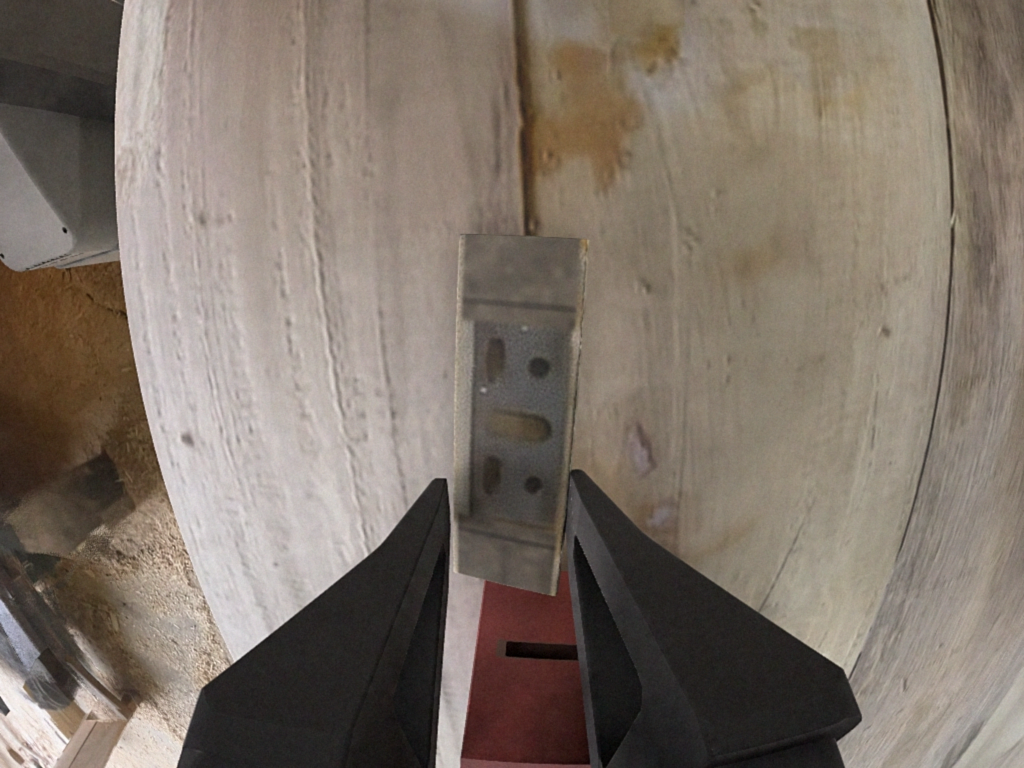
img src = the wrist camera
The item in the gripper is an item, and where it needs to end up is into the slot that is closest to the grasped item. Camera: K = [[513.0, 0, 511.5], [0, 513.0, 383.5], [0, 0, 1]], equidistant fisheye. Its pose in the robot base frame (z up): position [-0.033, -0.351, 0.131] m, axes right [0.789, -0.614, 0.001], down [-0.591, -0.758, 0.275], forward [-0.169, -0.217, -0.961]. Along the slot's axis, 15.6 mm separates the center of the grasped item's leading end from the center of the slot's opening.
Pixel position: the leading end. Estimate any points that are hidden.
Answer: [505, 581]

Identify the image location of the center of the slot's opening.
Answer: [563, 652]

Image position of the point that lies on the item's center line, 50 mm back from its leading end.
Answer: [515, 388]

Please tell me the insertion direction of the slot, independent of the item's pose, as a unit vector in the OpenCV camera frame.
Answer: [-0.07, 0.96, 0.27]

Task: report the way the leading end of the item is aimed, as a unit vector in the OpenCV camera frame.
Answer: [-0.05, 0.97, 0.26]

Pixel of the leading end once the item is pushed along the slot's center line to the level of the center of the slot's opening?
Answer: [501, 626]

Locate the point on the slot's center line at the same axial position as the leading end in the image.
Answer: [572, 607]

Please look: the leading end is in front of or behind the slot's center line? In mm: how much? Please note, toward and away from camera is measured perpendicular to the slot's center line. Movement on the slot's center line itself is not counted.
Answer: behind, 7.1 mm

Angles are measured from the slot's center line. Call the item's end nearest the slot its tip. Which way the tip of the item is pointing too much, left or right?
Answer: It points too much to the right.

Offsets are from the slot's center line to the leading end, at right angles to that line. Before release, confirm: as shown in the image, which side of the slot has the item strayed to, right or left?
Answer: Left

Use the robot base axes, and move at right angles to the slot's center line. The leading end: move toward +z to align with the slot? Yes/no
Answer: yes

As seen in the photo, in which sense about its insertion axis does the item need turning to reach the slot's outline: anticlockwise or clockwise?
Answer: anticlockwise

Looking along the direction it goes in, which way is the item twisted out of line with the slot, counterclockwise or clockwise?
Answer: It's twisted 16.3° clockwise out of line.

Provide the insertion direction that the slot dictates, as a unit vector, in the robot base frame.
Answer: [-0.67, -0.74, 0.00]

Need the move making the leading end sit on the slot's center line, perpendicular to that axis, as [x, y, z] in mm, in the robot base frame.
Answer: [11.9, -10.8, 9.1]

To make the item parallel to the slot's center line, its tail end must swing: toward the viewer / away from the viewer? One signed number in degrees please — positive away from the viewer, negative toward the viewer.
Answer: -0.8

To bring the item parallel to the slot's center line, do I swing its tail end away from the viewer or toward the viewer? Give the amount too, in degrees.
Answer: toward, 0.8°

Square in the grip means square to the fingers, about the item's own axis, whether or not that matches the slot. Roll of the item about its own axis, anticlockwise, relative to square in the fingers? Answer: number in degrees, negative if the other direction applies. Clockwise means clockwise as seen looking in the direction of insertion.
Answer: -19.9

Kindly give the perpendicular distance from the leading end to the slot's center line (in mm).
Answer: 18.5 mm
